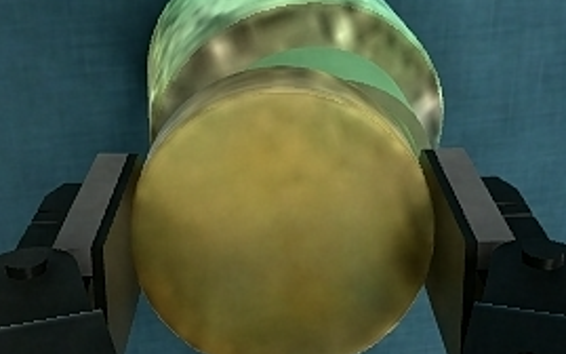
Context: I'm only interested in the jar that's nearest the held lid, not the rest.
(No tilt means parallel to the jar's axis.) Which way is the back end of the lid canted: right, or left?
It's canted left.
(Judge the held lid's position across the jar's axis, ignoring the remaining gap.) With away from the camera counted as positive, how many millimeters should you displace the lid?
5.6 mm
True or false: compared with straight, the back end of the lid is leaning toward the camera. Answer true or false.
true
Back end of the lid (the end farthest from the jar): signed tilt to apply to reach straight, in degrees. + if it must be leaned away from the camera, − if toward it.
15°
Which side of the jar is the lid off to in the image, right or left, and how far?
Left, 7.3 mm
